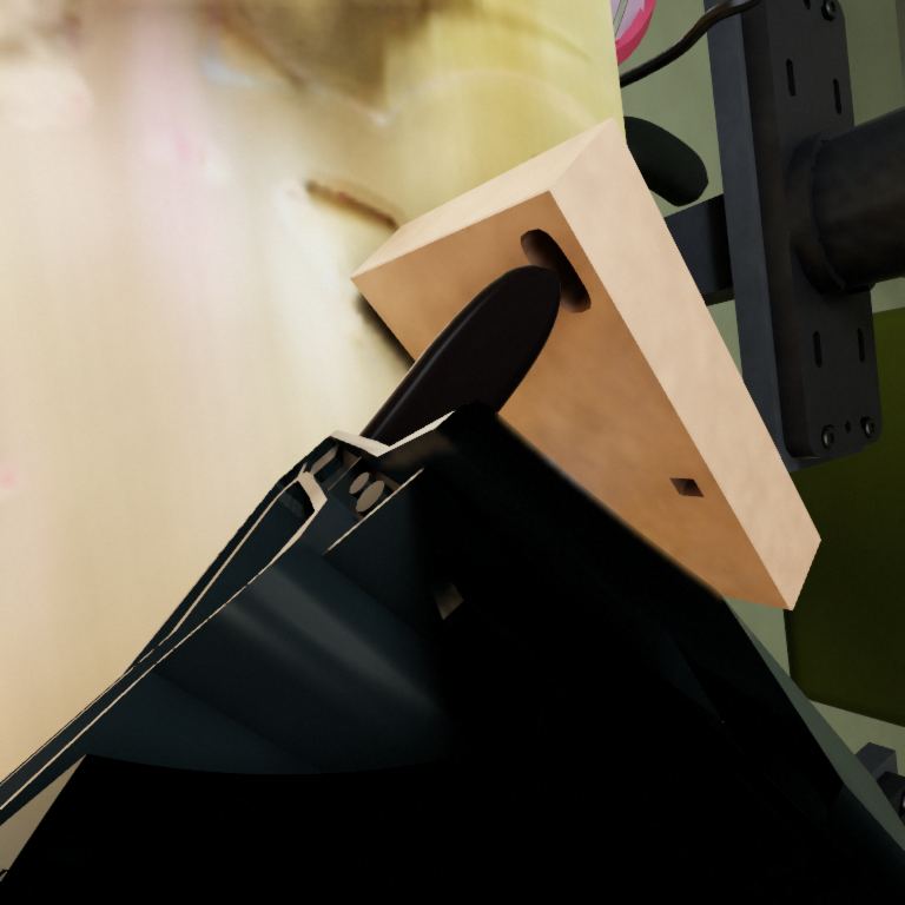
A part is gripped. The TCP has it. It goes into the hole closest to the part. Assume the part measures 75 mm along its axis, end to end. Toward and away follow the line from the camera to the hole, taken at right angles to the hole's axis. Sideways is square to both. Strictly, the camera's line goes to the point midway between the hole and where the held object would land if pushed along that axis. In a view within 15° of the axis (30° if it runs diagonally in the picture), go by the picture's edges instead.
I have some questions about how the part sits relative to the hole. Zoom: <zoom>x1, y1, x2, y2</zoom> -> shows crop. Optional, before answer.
<zoom>370, 110, 740, 480</zoom>
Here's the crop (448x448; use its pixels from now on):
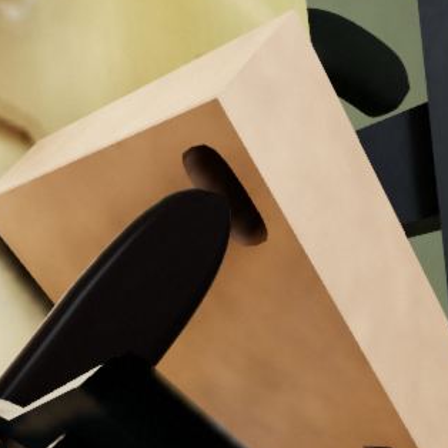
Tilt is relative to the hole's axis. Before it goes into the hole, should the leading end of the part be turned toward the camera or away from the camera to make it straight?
away
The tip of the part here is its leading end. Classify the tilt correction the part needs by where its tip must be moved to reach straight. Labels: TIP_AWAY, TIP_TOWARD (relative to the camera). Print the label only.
TIP_AWAY
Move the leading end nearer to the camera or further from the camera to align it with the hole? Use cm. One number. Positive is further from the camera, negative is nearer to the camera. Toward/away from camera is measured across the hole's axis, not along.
0.55
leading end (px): (216, 201)
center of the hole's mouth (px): (225, 197)
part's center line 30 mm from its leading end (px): (84, 358)
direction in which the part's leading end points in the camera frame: [0.61, -0.75, 0.26]
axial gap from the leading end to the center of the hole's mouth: 0.65 cm
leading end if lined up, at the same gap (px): (203, 224)
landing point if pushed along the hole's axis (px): (238, 173)
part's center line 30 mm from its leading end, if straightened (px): (96, 348)
